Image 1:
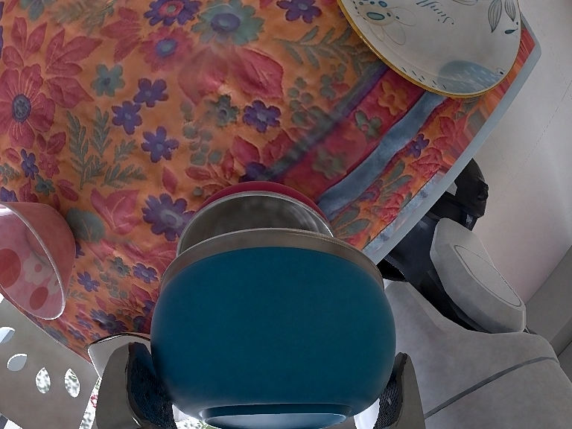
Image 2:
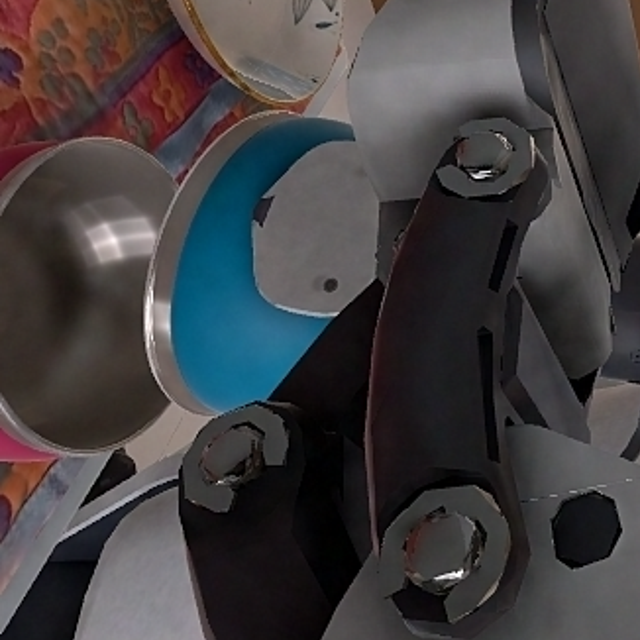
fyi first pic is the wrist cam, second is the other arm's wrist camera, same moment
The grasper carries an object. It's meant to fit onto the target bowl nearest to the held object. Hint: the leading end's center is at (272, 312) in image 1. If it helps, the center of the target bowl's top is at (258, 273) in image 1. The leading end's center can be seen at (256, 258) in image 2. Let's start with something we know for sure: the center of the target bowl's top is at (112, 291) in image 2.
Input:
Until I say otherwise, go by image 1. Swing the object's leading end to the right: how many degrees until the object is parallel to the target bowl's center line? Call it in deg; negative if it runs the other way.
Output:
0

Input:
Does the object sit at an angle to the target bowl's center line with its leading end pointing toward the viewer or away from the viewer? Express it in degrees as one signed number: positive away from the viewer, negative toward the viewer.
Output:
-14

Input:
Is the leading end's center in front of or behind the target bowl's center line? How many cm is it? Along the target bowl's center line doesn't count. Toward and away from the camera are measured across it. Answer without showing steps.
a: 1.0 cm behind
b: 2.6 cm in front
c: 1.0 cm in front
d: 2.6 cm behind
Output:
c

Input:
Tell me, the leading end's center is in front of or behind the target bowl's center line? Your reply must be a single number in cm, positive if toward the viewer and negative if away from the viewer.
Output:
1.0
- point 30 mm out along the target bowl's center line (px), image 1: (257, 301)
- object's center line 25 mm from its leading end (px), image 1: (273, 354)
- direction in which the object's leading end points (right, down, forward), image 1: [-0.05, -0.60, 0.80]
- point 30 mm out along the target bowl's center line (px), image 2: (189, 283)
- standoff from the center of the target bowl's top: 5.0 cm
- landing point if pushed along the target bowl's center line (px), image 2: (131, 270)
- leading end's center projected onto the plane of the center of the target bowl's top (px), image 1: (270, 262)

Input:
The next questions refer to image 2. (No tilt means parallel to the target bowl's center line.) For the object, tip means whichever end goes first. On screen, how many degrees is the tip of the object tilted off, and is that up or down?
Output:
14°, up

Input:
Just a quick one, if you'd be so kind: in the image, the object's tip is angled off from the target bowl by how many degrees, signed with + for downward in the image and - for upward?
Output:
-14°
